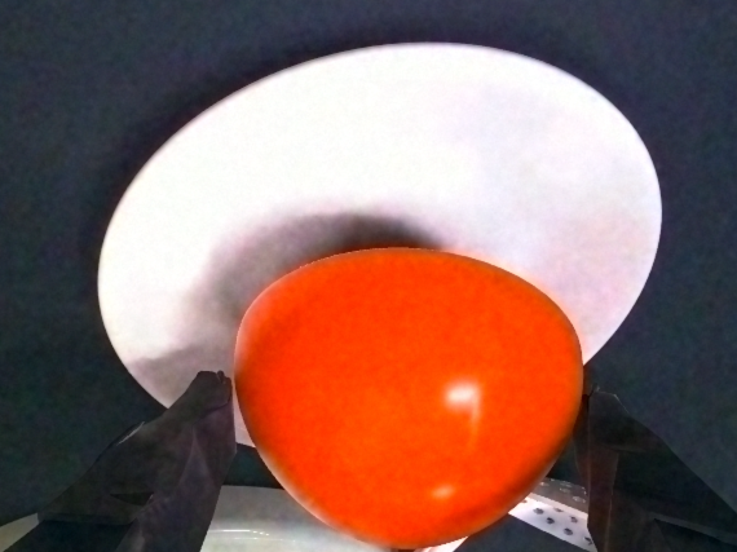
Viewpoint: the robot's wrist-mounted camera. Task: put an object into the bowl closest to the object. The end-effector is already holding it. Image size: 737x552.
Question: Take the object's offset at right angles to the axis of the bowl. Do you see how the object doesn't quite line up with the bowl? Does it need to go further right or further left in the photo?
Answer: It needs to go further right.
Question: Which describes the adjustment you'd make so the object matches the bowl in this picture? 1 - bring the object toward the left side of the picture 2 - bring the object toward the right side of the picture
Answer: 2
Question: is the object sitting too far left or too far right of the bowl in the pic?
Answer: too far left
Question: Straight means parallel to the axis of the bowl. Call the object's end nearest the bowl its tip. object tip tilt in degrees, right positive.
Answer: 14
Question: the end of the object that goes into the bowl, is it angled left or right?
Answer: right
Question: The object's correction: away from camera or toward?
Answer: Toward the camera.
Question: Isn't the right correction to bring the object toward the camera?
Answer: Yes
